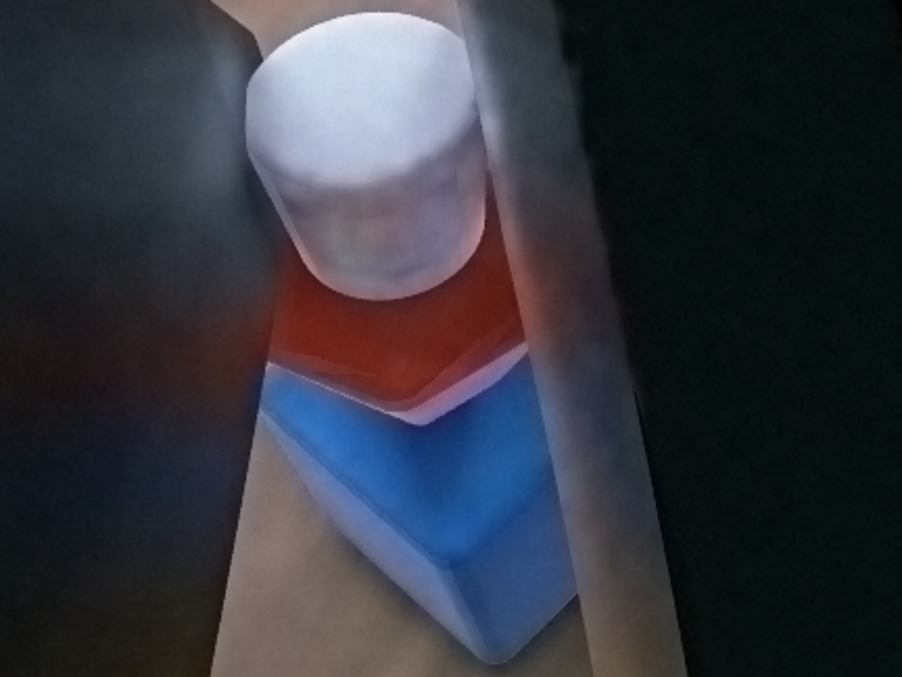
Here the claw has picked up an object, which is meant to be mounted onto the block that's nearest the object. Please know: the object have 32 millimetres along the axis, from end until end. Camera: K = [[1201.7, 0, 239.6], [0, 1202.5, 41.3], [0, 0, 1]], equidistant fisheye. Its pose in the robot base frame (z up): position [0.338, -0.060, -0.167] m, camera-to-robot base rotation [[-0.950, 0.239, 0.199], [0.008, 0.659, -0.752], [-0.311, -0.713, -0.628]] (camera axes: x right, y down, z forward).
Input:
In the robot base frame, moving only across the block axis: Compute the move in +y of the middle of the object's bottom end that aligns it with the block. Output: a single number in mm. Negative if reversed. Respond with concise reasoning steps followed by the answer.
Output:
Move right ≈ 3.1 mm, along [-0.99, -0.17, 0.00]
Move away from the camera ≈ 0.7 mm, along [0.17, -0.99, 0.00]
y: 3.1 × -0.17 + 0.7 × -0.99 = -1.2 mm
Answer: -1.2
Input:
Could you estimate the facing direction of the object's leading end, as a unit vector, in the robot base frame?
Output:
[0.07, 0.01, -1.00]
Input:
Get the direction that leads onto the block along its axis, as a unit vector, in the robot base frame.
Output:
[0.00, 0.00, -1.00]
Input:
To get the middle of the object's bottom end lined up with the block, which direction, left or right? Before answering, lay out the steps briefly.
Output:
Leading end at (420, 350), block at (460, 357)
Gap along the axis ≈ 4.2 mm
Pushed straight on, it lands at (429, 375)
Its miss has a component of 34.7 px left
Scale that way ≈ 11.16 px/mm
Offset = 34.7 / 11.16 = 3.1 mm
Answer: right
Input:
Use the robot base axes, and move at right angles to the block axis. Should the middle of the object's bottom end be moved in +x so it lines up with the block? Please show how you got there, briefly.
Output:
Move right ≈ 3.1 mm, along [-0.99, -0.17, 0.00]
Move away from the camera ≈ 0.7 mm, along [0.17, -0.99, 0.00]
x: 3.1 × -0.99 + 0.7 × 0.17 = -2.9 mm
Answer: no
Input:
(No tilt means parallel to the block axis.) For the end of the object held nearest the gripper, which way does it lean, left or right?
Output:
right
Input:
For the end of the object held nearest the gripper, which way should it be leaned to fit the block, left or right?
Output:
left
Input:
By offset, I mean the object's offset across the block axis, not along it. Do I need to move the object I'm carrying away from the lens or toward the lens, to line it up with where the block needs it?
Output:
I need to move it away from the lens.
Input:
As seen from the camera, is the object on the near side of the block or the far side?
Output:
near
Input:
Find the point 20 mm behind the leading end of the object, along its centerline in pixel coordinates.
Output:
(385, 204)
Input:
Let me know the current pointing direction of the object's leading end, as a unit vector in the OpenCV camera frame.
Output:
[0.24, 0.73, 0.63]
